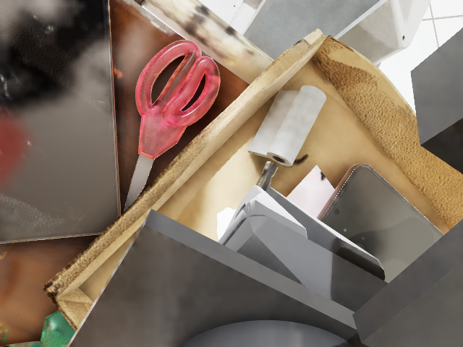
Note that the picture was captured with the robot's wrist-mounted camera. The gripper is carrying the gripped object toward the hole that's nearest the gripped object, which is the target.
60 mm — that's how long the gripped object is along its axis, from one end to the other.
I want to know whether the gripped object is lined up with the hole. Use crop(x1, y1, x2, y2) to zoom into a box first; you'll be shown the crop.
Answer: crop(220, 110, 320, 210)
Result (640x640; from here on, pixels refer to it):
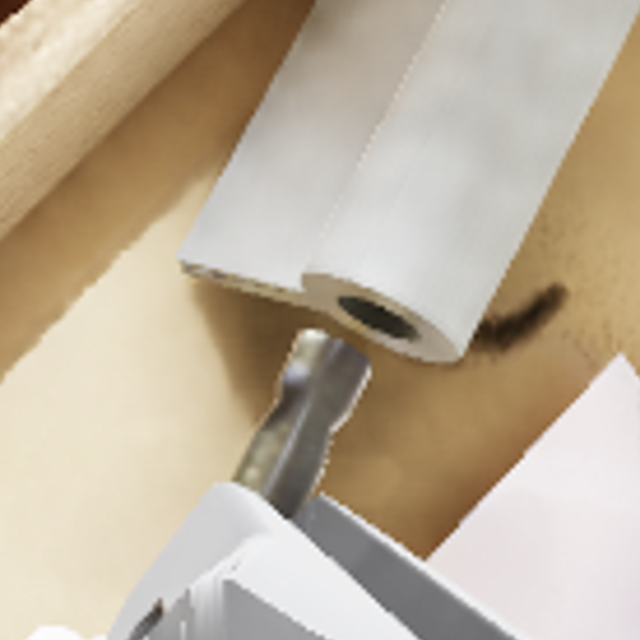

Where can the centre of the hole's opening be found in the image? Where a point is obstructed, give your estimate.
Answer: (378, 318)

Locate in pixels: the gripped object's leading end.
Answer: (339, 343)

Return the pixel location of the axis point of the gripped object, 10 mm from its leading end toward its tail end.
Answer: (286, 449)

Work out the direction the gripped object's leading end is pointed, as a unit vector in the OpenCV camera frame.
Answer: [0.46, -0.87, 0.18]

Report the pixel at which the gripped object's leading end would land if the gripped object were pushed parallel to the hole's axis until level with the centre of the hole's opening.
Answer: (355, 313)

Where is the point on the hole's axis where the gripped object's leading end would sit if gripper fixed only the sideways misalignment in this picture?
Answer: (362, 348)

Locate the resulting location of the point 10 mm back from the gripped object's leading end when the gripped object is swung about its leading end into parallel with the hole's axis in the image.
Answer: (284, 448)
